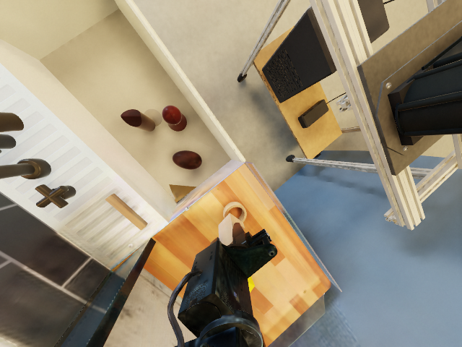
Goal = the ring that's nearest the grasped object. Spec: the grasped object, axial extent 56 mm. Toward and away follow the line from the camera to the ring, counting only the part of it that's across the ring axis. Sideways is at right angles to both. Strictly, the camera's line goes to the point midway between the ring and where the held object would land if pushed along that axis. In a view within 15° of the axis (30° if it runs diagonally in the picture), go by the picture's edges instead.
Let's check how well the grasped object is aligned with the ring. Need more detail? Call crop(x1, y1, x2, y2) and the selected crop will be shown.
crop(170, 170, 270, 270)
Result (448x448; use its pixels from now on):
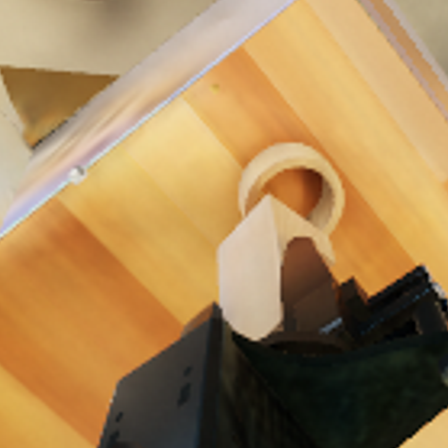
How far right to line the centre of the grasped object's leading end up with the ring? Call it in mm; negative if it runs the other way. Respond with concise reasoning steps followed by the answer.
Leading end at (273, 241), ring at (295, 206)
Gap along the axis ≈ 14.4 mm
Pushed straight on, it lands at (265, 222)
Its miss has a component of 34.3 px left
Scale that way ≈ 2.62 px/mm
Offset = 34.3 / 2.62 = 13.1 mm
So: 13.1
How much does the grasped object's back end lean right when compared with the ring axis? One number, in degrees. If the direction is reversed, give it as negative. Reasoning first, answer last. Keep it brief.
Leading end at (273, 241)
10 mm back along its center line: (276, 260)
If it were straight, that would be at (279, 256)
The difference has a component of 4.4 px left
At about 2.94 px/mm, that's 4.4 / 2.94 = 1.5 mm
Its back end leans asin(1.5 / 10) = 9° that way, so its leading end points right
So: -9
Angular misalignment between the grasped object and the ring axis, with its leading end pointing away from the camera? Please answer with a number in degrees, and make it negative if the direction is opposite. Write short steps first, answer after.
Leading end at (273, 241)
10 mm back along its center line: (276, 260)
If it were straight, that would be at (279, 256)
The difference has a component of 1.7 px away from the camera
At about 2.57 px/mm, that's 1.7 / 2.57 = 0.7 mm
Its back end leans asin(0.7 / 10) = 4° that way, so its leading end points toward the camera
So: -4
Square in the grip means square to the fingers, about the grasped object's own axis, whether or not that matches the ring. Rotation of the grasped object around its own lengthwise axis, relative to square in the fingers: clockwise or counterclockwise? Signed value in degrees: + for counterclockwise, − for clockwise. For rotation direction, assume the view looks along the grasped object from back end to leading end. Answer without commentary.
13
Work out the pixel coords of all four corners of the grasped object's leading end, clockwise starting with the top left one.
(268, 192), (329, 235), (278, 288), (216, 247)
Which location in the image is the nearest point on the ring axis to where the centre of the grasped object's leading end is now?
(305, 224)
